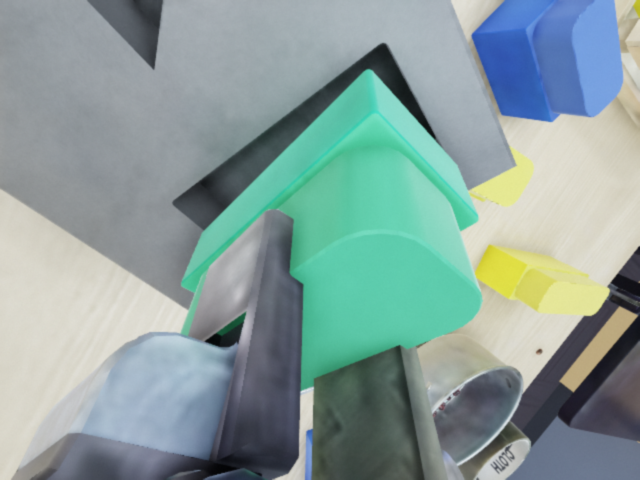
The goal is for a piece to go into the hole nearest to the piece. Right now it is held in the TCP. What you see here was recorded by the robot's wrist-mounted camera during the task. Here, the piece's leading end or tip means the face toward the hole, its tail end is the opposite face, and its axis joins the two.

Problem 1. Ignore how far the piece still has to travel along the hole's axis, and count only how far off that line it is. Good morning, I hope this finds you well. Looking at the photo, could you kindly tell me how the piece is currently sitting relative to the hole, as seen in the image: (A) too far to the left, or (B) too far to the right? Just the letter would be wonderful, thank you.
B
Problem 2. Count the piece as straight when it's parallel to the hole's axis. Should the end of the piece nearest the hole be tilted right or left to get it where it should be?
left
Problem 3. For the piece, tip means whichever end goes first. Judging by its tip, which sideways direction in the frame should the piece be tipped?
Left
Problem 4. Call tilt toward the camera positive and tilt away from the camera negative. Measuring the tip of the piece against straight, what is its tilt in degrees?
+4.6°
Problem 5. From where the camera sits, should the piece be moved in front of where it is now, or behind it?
in front
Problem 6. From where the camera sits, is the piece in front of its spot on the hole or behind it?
behind
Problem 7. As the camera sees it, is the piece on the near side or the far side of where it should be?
the far side
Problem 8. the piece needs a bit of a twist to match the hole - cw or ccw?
cw
